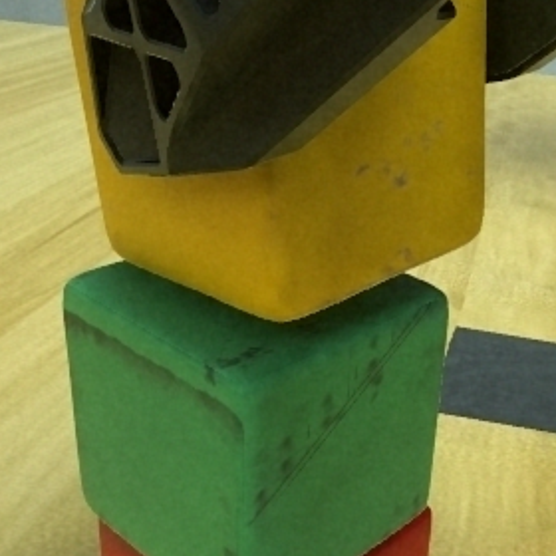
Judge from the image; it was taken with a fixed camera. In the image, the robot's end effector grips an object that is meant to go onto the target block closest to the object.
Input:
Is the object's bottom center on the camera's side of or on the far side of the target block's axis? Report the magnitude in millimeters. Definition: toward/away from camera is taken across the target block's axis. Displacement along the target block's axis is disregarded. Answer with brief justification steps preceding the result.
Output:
Bottom at (297, 248), target block at (259, 282)
Gap along the axis ≈ 3.0 mm
Pushed straight on, it lands at (297, 267)
Its miss has a component of 16.4 px away from the camera
Scale that way ≈ 2.76 px/mm
Offset = 16.4 / 2.76 = 5.9 mm
=> Far side, 5.9 mm

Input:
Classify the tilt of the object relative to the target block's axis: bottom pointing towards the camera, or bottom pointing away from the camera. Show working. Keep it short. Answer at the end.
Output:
If it were straight, the object would be seen about 68° from end-on
It's seen about 70° from end-on
Its back end leans 70 - 68 = 2° away from the camera, so its bottom points towards the camera
=> Towards

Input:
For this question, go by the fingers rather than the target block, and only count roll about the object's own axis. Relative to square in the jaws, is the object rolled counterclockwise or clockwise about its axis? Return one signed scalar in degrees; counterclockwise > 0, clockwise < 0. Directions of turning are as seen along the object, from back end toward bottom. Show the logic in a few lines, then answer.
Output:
Across its bottom, its midline runs from (183, 290) to (390, 213)
Square in the fingers, that would run from (192, 294) to (381, 211)
So it's rolled about 6° clockwise
=> -6

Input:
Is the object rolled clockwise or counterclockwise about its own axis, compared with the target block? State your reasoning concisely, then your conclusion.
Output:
Across its bottom, its midline runs from (183, 290) to (390, 213)
Matched to the target block, that would run from (187, 292) to (386, 212)
So it's rolled about 2° clockwise
=> Clockwise

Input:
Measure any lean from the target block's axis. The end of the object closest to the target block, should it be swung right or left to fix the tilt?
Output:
It should be swung left.

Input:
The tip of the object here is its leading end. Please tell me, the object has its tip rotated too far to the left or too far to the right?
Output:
Too far to the right.

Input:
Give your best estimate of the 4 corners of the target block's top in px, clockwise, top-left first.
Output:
(54, 275), (270, 215), (457, 289), (242, 386)

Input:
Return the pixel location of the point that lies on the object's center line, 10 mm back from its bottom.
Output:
(292, 182)

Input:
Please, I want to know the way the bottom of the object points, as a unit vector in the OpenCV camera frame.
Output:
[0.04, 0.91, 0.40]
